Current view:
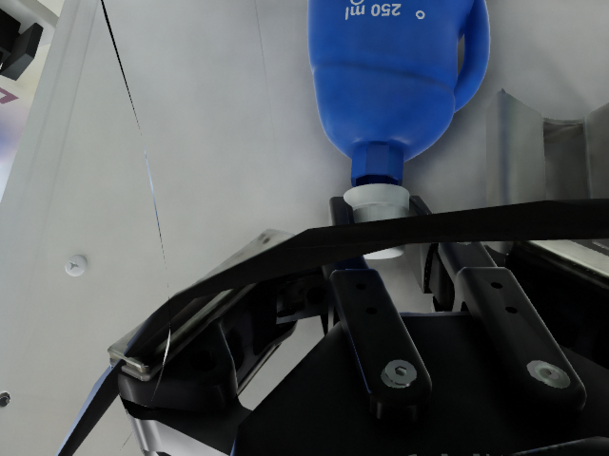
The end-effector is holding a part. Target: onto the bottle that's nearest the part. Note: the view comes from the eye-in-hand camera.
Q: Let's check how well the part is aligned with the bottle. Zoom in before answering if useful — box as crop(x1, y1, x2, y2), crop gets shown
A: crop(320, 150, 440, 270)
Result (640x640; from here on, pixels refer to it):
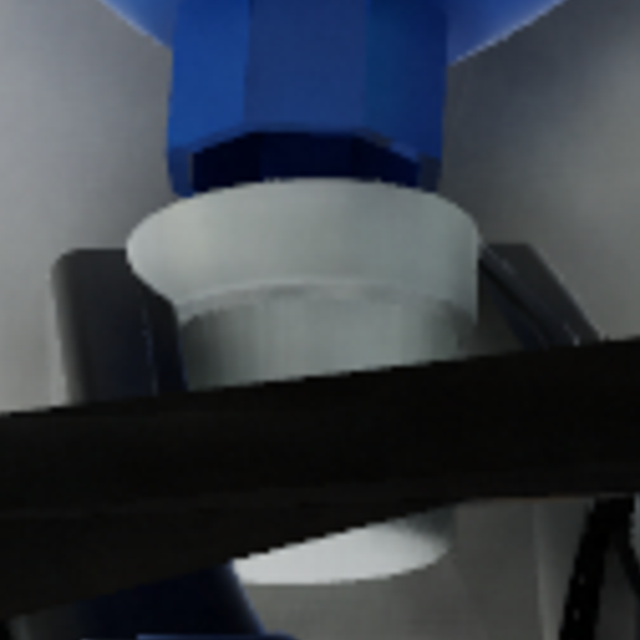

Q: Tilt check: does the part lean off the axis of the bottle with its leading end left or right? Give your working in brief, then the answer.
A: Leading end at [300, 238]
20 mm back along its center line: [315, 507]
If it were straight, that would be at [283, 507]
The difference has a component of 31.1 px right
At about 14.52 px/mm, that's 31.1 / 14.52 = 2.1 mm
Its rear end leans asin(2.1 / 20) = 6° that way, so its leading end points left
So: left

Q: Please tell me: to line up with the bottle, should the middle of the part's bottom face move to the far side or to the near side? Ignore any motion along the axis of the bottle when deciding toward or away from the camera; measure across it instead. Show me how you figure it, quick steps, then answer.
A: Leading end at [300, 238], bottle at [301, 176]
Gap along the axis ≈ 2.2 mm
Pushed straight on, it lands at [301, 210]
Its miss has a component of 33.5 px to the far side
Scale that way ≈ 5.19 px/mm
Offset = 33.5 / 5.19 = 6.5 mm
So: near side
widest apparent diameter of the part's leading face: 350 px
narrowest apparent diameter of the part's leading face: 120 px
